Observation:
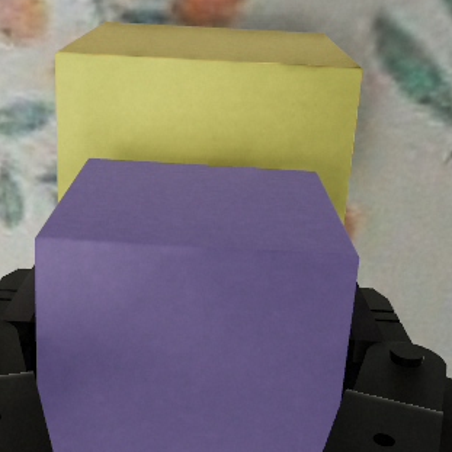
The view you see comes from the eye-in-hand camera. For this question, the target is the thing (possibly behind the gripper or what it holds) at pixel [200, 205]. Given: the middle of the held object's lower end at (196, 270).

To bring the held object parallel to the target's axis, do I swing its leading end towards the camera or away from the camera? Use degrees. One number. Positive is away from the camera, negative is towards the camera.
-2

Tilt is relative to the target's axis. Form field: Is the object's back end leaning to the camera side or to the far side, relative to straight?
The back end leans 2° to the camera side.

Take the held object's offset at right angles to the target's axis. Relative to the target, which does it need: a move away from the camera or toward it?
toward

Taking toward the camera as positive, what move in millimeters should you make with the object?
10.8 mm
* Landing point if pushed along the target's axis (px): (198, 246)
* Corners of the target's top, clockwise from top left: (53, 50), (364, 67), (331, 341), (58, 324)
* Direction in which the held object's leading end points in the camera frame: [0.02, -0.31, 0.95]
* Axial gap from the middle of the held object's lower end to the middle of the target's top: 14.2 mm
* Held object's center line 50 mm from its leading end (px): (188, 389)

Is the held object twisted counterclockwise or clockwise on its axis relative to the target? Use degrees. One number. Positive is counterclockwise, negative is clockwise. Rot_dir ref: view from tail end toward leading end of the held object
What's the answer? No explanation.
0
